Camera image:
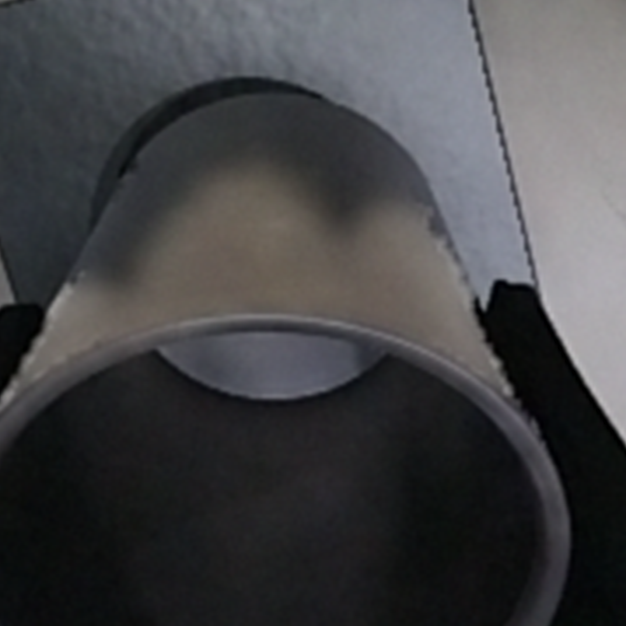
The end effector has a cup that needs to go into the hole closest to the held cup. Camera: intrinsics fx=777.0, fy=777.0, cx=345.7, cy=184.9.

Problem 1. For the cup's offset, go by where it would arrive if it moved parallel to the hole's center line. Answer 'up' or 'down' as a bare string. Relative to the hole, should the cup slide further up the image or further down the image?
up
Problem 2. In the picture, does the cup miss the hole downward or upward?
It misses downward in the picture.
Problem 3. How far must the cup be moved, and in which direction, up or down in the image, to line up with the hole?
1.5 mm up
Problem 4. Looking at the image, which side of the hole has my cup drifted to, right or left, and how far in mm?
Right, 6.5 mm
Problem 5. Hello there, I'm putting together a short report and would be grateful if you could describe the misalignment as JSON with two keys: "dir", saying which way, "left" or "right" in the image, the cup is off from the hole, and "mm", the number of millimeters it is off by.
{"dir": "right", "mm": 6.5}
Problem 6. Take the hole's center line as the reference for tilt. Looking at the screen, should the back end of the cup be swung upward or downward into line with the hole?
upward
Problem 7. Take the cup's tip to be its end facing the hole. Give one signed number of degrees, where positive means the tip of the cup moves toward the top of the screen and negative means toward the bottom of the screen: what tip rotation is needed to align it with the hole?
-15
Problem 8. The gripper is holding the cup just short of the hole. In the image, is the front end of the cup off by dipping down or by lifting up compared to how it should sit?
up
